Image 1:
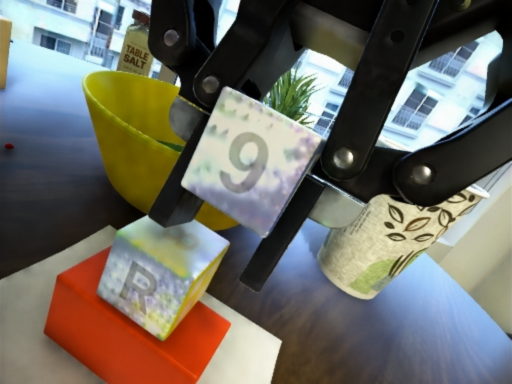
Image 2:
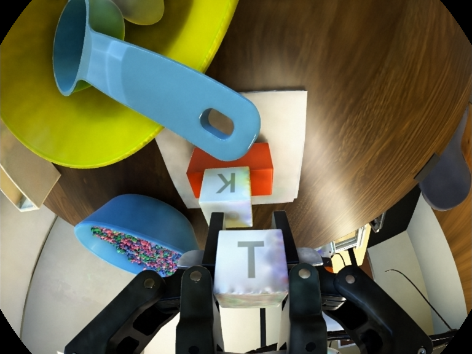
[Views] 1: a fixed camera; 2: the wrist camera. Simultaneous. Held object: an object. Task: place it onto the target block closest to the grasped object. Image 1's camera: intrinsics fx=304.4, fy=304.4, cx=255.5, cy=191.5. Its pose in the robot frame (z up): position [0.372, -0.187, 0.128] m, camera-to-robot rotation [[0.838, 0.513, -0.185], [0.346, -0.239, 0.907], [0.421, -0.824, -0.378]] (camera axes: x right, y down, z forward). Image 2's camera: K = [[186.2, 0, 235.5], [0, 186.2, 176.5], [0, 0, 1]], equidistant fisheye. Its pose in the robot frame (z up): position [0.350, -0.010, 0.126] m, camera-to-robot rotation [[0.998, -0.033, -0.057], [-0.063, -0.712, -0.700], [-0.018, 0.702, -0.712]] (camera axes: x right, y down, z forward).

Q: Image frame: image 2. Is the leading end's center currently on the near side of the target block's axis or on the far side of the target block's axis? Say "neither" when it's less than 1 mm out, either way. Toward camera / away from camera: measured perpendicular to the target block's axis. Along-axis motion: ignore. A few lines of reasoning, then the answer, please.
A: Image 2: leading end at (249, 245), target block at (227, 216)
Image 1: leading end at (239, 203), target block at (179, 236)
Let g be the gap along the axis, d the offset away from image 2's camera, and s the offset to the right in image 2
s ≈ 12.6 mm
In image 2 it looks 14.8 mm out along the axis: 0.84 g + 0.55 d - 0.04 s = 14.8
In image 1 it looks 16.4 mm out along the axis: 0.81 g - 0.52 d - 0.25 s = 16.4
Solving: g = 21.2 mm, d = -4.6 mm
Final answer: near side

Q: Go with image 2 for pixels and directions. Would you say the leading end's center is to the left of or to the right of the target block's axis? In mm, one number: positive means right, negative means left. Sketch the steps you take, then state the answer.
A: Leading end at (249, 245), target block at (227, 216)
Gap along the axis ≈ 21.1 mm
Pushed straight on, it lands at (249, 212)
Its miss has a component of 21.3 px right
Scale that way ≈ 1.69 px/mm
Offset = 21.3 / 1.69 = 12.6 mm
Final answer: 12.6

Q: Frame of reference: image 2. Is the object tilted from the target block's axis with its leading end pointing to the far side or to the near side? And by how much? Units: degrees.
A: far side, 6 deg

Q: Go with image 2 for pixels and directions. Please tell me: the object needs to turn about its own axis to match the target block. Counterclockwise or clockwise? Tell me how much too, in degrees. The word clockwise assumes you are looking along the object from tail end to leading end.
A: counterclockwise, 3 deg
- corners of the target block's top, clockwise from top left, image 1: (115, 229), (169, 202), (232, 241), (193, 282)
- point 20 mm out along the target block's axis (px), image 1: (200, 188)
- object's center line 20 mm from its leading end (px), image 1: (267, 148)
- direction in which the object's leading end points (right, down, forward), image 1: [-0.45, 0.85, 0.27]
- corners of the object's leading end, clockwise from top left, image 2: (218, 228), (282, 227), (274, 257), (224, 257)
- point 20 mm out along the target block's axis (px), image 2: (226, 246)
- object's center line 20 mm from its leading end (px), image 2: (250, 280)
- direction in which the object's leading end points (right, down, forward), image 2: [0.03, -0.62, 0.79]
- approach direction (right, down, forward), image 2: [0.02, -0.70, 0.71]
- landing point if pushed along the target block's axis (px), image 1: (215, 252)
